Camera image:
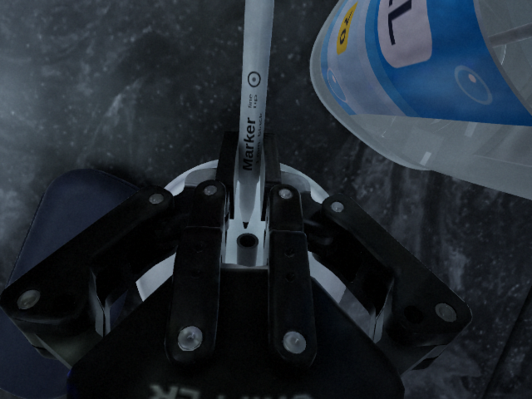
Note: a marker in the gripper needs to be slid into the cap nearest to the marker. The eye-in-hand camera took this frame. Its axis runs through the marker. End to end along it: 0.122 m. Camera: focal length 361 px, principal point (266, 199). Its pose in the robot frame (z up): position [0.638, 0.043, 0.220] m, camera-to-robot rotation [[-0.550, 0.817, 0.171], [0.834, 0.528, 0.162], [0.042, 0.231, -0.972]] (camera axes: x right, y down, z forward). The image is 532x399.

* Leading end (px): (245, 228)
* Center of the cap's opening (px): (247, 241)
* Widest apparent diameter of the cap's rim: 16 px
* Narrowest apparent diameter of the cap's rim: 12 px
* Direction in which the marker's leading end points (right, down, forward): [-0.08, 0.75, 0.65]
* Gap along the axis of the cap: 12 mm
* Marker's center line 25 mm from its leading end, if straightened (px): (246, 194)
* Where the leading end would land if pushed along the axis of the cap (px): (244, 243)

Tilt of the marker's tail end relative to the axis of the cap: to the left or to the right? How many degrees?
1 deg right

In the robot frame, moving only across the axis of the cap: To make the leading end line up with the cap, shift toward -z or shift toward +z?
-z

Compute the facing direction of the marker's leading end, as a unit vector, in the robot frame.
[0.77, 0.43, -0.46]

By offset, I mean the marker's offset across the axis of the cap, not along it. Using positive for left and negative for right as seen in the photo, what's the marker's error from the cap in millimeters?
+2 mm

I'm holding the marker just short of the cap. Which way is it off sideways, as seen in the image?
Left.

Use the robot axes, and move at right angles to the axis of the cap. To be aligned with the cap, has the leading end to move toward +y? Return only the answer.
Yes

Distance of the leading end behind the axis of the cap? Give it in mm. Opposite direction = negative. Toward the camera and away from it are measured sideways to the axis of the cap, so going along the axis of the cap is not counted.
-2

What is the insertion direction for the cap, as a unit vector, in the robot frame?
[0.77, 0.45, -0.46]
